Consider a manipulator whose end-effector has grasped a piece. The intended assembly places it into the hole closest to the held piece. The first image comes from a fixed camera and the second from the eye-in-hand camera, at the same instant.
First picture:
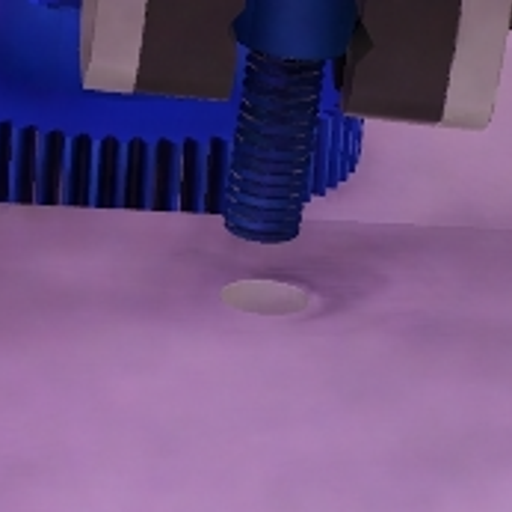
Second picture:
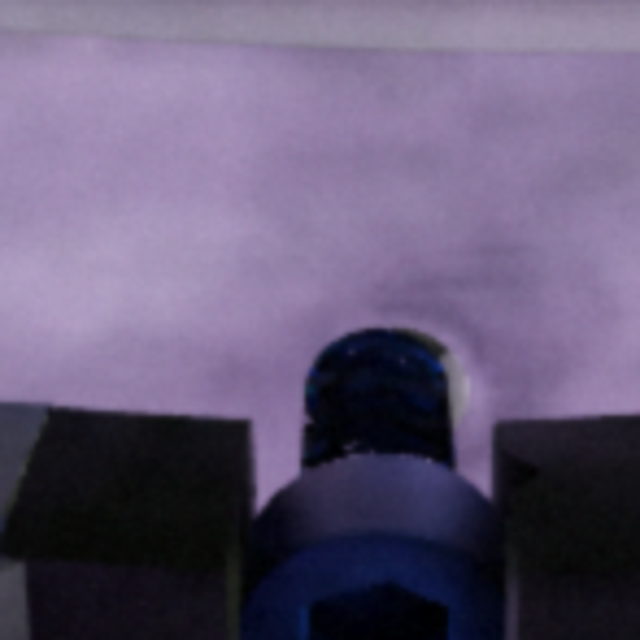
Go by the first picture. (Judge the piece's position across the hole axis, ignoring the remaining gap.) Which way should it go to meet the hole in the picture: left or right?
Right
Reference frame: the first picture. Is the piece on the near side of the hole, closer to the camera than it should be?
No
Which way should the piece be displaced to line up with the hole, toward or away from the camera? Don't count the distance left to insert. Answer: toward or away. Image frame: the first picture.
toward
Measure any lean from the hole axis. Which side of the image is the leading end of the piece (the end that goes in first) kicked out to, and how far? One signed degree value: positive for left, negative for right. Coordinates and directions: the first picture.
3°
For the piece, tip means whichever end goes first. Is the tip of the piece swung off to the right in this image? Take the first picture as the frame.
No.
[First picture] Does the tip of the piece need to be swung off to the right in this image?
Yes.
